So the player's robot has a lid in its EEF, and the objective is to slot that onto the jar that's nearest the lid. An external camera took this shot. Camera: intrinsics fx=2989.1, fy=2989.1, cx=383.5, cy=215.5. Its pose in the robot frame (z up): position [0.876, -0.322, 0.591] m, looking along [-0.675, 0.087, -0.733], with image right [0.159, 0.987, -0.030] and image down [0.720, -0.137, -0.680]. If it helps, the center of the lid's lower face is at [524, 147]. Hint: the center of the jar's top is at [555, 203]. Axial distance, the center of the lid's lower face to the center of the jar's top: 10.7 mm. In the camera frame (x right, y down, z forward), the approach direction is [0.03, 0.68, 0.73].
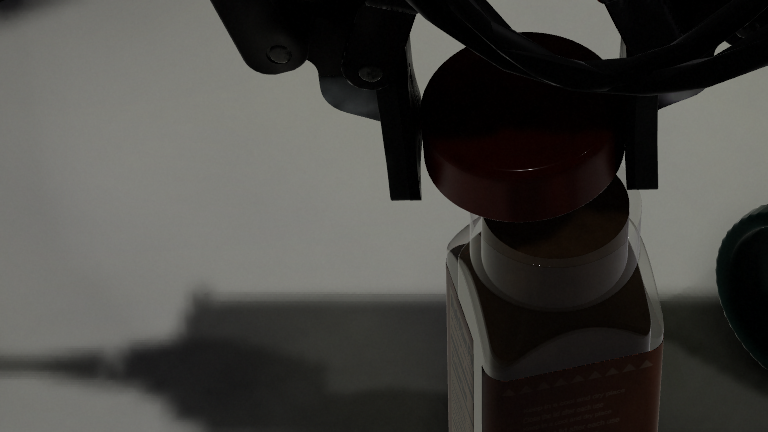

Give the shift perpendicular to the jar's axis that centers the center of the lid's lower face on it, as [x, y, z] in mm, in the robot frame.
[8.2, 5.6, 0.0]
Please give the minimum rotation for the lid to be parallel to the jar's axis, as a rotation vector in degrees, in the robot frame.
[-4, -2, 0]
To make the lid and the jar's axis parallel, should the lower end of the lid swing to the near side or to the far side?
near side
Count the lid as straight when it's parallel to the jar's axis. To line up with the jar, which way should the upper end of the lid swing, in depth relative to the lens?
Away from the lens
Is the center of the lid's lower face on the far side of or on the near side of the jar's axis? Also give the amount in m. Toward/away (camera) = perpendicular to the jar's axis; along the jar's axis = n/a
far side, 0.007 m
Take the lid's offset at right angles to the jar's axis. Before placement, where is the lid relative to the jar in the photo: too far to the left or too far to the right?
It's too far to the left.
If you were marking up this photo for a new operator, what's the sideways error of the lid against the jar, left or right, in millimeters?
Left, 7 mm
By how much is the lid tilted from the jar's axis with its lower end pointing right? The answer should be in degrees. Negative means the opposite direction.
3.2
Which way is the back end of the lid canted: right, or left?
It's canted left.
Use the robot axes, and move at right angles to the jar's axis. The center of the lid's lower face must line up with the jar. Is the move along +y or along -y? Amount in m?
+y, 0.006 m
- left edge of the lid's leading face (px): [423, 150]
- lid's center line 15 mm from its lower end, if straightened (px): [524, 99]
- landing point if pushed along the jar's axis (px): [524, 180]
